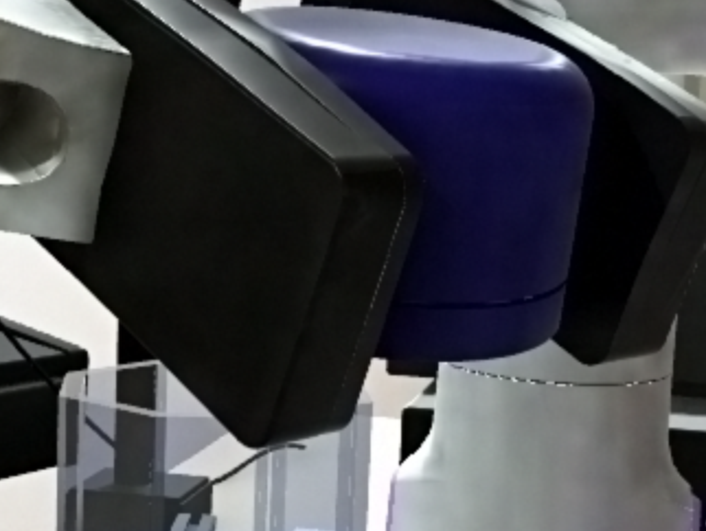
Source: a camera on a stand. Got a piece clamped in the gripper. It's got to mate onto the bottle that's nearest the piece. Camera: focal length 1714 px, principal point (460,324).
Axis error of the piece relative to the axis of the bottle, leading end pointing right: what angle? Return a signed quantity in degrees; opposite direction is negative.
-4
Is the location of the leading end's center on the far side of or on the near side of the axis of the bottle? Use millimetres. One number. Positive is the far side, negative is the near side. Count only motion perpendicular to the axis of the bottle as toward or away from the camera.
5
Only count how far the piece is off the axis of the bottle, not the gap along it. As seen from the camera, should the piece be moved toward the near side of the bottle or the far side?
near
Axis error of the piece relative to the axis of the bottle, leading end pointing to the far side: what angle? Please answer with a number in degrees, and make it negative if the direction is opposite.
9
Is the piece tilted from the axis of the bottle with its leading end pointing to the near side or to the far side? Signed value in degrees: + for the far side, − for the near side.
9
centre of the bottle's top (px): (217,386)
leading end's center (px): (371,299)
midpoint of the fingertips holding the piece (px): (527,289)
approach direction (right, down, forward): [-0.06, 0.99, 0.14]
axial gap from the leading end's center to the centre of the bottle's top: 6 mm
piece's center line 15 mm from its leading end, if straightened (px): (381,103)
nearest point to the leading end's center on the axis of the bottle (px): (220,302)
